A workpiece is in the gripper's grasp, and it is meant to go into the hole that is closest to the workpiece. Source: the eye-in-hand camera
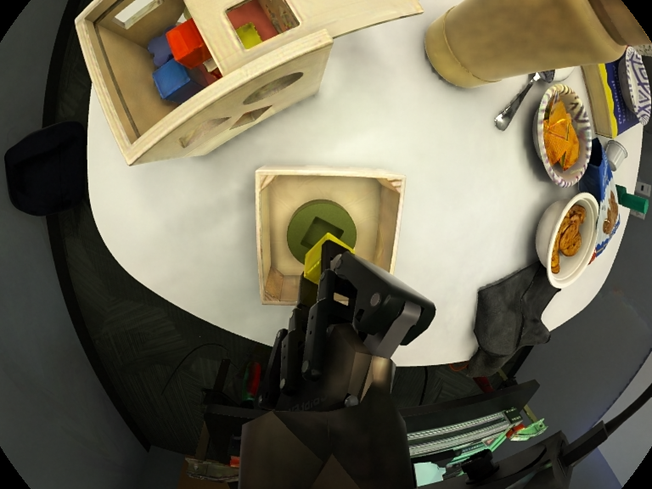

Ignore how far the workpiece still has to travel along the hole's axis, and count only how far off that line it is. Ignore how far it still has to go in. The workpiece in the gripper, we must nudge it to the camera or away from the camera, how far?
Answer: Away from the camera, 5.0 mm.
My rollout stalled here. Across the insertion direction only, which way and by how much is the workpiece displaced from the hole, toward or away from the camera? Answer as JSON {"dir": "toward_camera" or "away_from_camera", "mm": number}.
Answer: {"dir": "toward_camera", "mm": 5.0}
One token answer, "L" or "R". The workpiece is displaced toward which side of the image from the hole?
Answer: R
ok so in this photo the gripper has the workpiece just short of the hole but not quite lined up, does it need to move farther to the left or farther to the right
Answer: farther to the left
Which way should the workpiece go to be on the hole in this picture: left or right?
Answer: left
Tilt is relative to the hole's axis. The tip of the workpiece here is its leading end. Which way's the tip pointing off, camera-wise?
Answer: Toward the camera.
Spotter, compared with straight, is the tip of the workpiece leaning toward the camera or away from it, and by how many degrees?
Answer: Toward the camera, 13°
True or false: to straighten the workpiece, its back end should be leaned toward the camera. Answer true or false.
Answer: true
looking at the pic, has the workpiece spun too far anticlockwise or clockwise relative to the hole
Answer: clockwise
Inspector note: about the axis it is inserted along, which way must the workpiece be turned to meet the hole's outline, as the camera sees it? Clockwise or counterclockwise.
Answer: counterclockwise
